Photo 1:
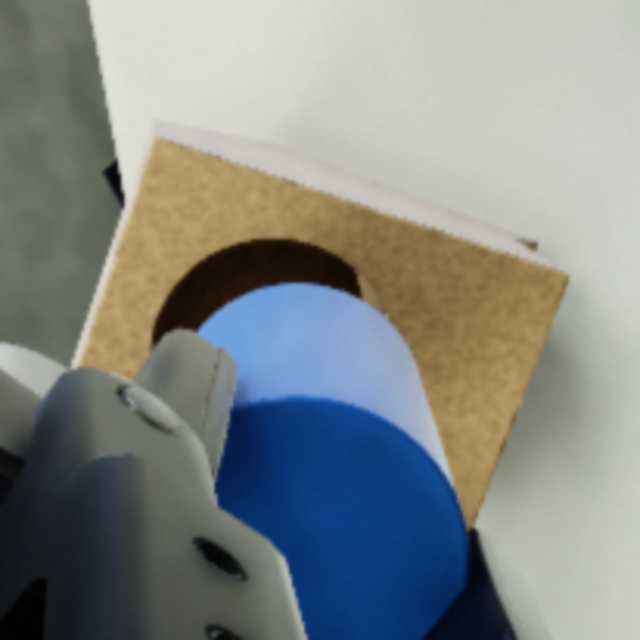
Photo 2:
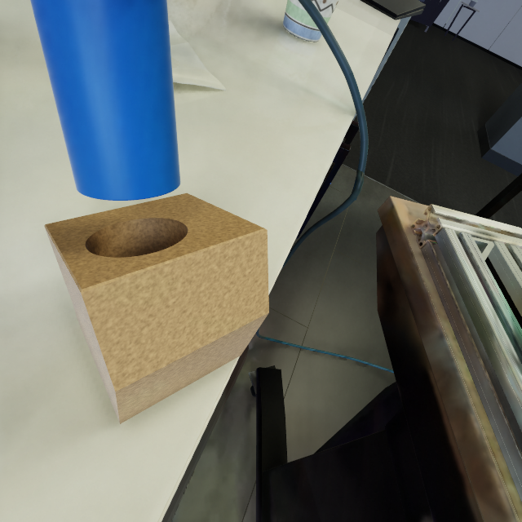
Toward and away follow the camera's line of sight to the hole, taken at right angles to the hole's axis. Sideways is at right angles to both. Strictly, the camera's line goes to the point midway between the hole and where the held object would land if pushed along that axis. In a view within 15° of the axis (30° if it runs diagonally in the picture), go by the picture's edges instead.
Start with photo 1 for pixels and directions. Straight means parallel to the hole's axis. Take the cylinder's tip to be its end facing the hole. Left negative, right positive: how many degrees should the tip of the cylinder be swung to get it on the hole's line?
-5°

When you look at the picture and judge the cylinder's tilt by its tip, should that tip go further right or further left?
The tip should go further left.

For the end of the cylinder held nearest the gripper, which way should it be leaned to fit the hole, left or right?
right

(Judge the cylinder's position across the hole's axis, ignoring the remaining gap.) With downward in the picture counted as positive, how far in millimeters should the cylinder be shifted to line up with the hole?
-3 mm

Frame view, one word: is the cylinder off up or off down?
down

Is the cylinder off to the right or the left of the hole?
It's off to the right.

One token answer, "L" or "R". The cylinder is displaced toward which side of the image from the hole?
R
